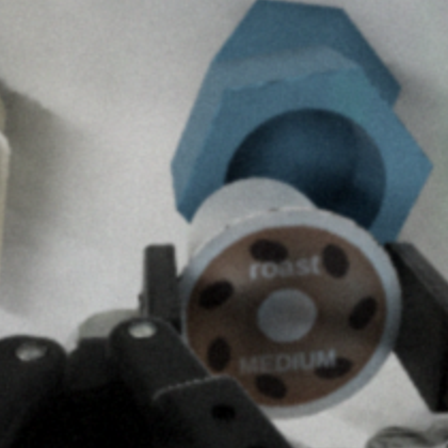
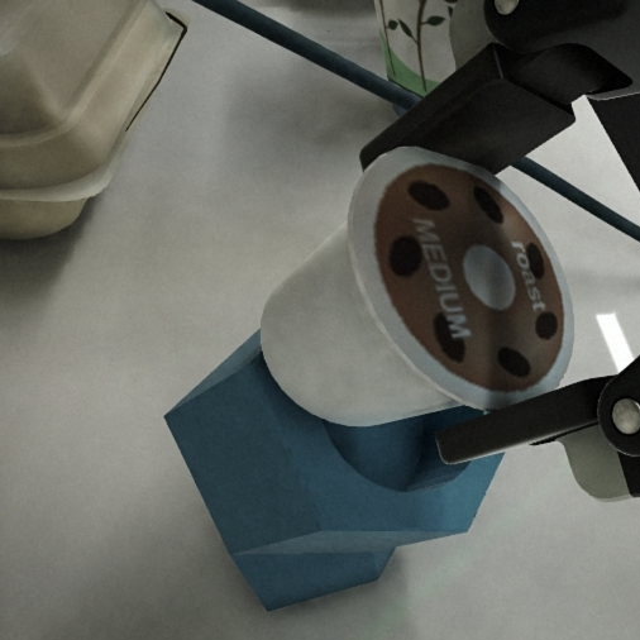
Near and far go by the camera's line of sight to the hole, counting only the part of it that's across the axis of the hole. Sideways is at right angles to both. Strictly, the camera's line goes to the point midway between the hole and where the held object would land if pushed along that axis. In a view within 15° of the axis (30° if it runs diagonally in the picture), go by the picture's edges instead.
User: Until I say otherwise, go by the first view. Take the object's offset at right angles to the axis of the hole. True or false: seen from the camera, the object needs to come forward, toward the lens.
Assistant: True
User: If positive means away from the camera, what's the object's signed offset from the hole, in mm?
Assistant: +6.0 mm
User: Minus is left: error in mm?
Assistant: -18.9 mm
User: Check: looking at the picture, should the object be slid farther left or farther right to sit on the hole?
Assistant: Farther right
